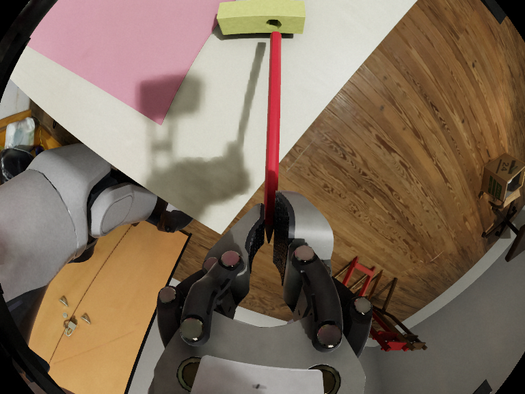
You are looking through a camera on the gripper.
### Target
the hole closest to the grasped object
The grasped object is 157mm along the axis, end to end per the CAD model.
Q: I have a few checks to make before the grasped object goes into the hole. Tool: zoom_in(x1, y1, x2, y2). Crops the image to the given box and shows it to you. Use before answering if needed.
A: zoom_in(220, 0, 320, 100)
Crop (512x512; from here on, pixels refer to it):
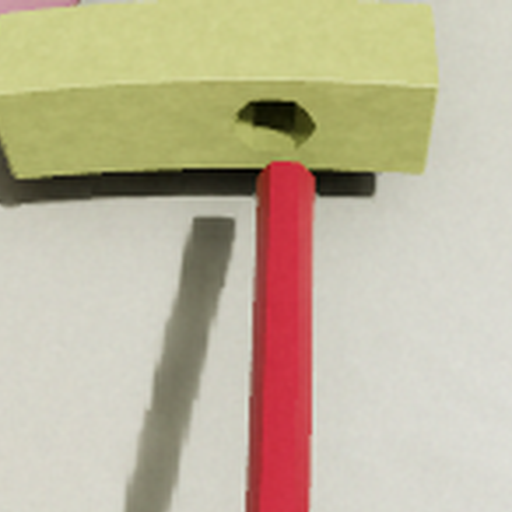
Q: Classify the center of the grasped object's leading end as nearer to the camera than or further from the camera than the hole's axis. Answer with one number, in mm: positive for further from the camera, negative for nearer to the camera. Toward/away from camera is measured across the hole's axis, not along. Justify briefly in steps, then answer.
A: Leading end at (285, 177), hole at (273, 125)
Gap along the axis ≈ 10.2 mm
Pushed straight in, it lands at (286, 132)
Its miss has a component of 6.6 px further from the camera
Scale that way ≈ 3.94 px/mm
Offset = 6.6 / 3.94 = 1.7 mm
Answer: 1.7
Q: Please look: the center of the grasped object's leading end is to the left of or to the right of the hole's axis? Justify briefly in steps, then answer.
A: Leading end at (285, 177), hole at (273, 125)
Gap along the axis ≈ 10.2 mm
Pushed straight in, it lands at (286, 132)
Its miss has a component of 13.5 px to the right
Scale that way ≈ 6.44 px/mm
Offset = 13.5 / 6.44 = 2.1 mm
Answer: right
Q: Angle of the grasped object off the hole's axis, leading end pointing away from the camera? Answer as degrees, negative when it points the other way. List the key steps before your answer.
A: If it were straight, the grasped object would be seen about 49° from end-on
It's seen about 48° from end-on
Its back end leans 49 - 48 = 1° nearer to the camera, so its leading end points further from the camera
Answer: 1
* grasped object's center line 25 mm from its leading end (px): (283, 297)
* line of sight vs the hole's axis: 46 deg
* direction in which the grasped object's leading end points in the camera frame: [0.04, -1.00, -0.03]
